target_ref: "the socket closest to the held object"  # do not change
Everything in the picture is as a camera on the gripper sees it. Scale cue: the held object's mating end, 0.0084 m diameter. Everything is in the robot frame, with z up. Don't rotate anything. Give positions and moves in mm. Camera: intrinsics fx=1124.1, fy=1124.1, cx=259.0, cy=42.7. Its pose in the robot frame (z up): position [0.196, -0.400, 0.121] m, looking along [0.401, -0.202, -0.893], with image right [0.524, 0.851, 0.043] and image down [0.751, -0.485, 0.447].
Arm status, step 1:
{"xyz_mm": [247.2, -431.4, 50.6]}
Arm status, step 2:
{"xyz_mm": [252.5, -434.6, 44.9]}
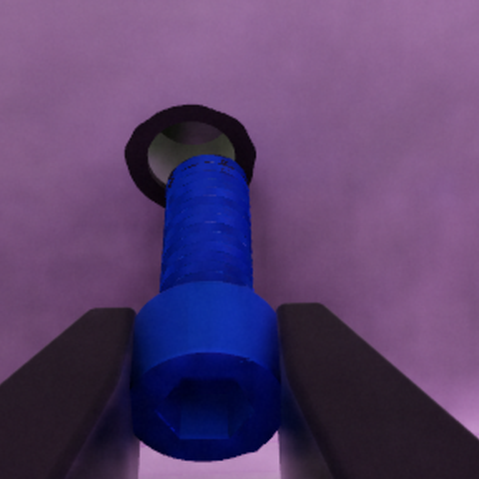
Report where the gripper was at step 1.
[247.2, -431.4, 50.6]
